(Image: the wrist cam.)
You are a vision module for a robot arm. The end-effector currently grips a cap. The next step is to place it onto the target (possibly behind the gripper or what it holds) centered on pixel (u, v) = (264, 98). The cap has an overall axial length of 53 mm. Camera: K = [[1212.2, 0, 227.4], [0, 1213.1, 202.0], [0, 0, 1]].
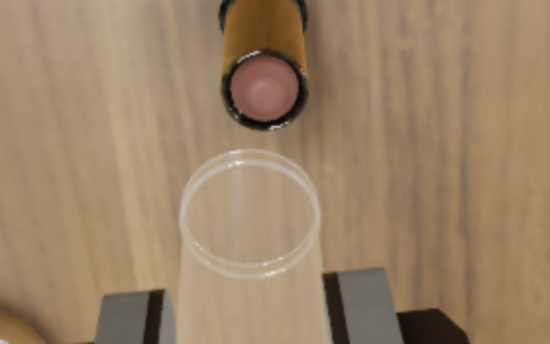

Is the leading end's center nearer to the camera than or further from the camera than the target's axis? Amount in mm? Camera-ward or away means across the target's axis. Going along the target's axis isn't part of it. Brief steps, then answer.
Leading end at (249, 208), target at (264, 98)
Gap along the axis ≈ 48.6 mm
Pushed straight on, it lands at (250, 74)
Its miss has a component of 23.8 px nearer to the camera
Scale that way ≈ 5.58 px/mm
Offset = 23.8 / 5.58 = 4.3 mm
Answer: 4.3 mm nearer
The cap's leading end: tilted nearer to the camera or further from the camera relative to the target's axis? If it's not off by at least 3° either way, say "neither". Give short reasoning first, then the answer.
If it were straight, the cap would be seen about 27° from end-on
It's seen about 32° from end-on
Its back end leans 32 - 27 = 5° further from the camera, so its leading end points nearer to the camera
Answer: nearer
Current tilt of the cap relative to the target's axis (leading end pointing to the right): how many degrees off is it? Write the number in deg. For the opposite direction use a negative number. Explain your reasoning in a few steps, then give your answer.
Leading end at (249, 208)
20 mm back along its center line: (252, 299)
If it were straight, that would be at (249, 287)
The difference has a component of 2.9 px to the right
At about 8.57 px/mm, that's 2.9 / 8.57 = 0.3 mm
Its back end leans asin(0.3 / 20) = 1° that way, so its leading end points to the left
Answer: -1
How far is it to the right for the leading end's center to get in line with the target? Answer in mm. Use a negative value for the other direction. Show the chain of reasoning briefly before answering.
Leading end at (249, 208), target at (264, 98)
Gap along the axis ≈ 48.6 mm
Pushed straight on, it lands at (250, 74)
Its miss has a component of 13.8 px to the left
Scale that way ≈ 5.97 px/mm
Offset = 13.8 / 5.97 = 2.3 mm
Answer: 2.3
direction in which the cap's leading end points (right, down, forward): [0.00, -0.52, 0.85]
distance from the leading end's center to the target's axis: 4.9 mm
